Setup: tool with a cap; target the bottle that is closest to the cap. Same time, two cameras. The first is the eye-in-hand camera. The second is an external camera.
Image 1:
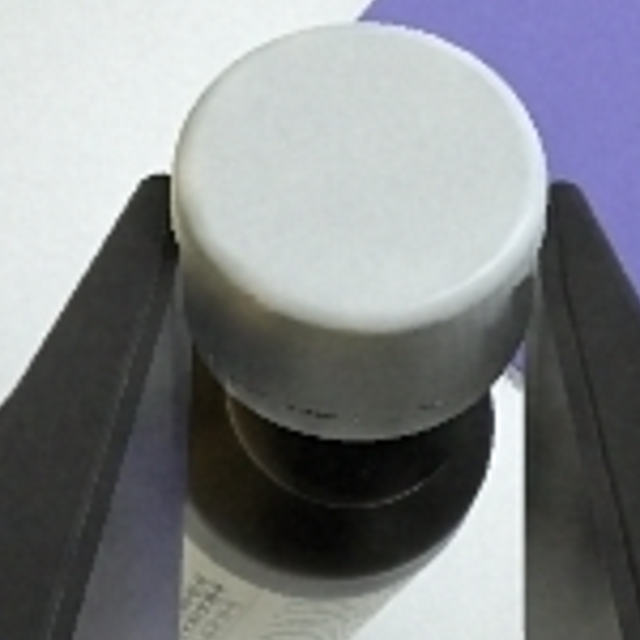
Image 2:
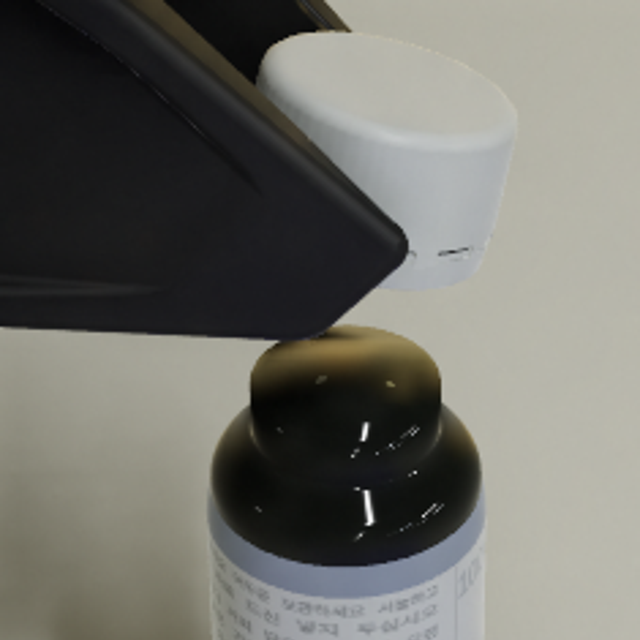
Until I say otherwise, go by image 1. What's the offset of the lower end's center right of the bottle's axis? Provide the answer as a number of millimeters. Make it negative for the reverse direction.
-3

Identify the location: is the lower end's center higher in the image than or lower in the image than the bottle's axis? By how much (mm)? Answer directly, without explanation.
Higher, 1 mm

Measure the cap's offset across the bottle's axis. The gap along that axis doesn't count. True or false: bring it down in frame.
True

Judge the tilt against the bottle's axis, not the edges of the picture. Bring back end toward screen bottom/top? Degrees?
Toward screen bottom, 12°

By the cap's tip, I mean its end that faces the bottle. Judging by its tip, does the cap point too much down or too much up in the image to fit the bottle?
down

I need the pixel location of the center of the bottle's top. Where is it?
[360, 369]

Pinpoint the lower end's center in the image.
[356, 288]

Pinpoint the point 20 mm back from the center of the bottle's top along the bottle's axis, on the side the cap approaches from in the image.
[437, 267]

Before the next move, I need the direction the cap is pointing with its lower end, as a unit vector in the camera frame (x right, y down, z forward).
[0.02, 0.54, 0.84]

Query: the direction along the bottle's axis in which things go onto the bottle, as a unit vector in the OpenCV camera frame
[-0.19, 0.35, 0.92]

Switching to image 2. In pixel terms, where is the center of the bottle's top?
[345, 381]

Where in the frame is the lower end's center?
[357, 231]

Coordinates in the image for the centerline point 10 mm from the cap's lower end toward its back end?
[384, 122]

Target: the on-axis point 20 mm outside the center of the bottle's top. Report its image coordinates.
[342, 184]

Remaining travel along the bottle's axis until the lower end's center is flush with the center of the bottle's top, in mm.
13 mm

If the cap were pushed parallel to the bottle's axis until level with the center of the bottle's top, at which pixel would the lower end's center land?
[359, 358]

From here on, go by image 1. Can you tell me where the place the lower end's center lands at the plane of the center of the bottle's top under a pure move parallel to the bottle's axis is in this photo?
[310, 354]
